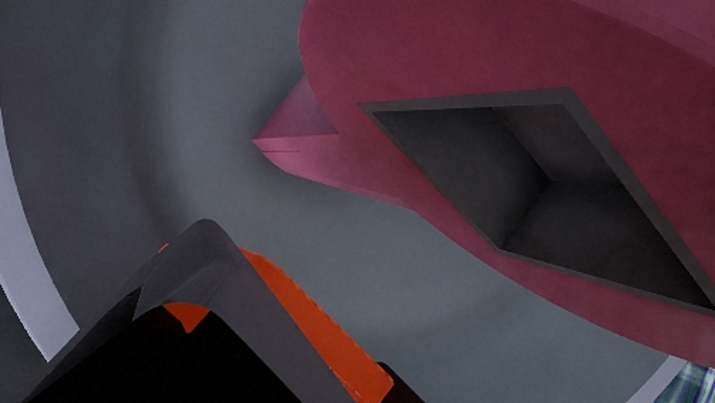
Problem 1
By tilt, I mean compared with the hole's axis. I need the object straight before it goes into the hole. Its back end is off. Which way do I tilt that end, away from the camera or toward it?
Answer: Away from the camera.

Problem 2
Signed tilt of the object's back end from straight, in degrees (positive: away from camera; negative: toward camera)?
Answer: -7°

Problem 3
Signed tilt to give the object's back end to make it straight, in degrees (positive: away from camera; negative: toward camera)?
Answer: +7°

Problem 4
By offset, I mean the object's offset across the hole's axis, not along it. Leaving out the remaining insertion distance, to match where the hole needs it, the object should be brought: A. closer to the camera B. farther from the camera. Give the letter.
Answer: A

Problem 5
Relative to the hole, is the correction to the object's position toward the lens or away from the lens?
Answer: Toward the lens

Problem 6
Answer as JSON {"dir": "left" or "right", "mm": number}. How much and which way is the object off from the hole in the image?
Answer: {"dir": "left", "mm": 14.9}

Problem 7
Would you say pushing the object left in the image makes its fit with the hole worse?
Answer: Yes

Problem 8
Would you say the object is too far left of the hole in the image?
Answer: Yes
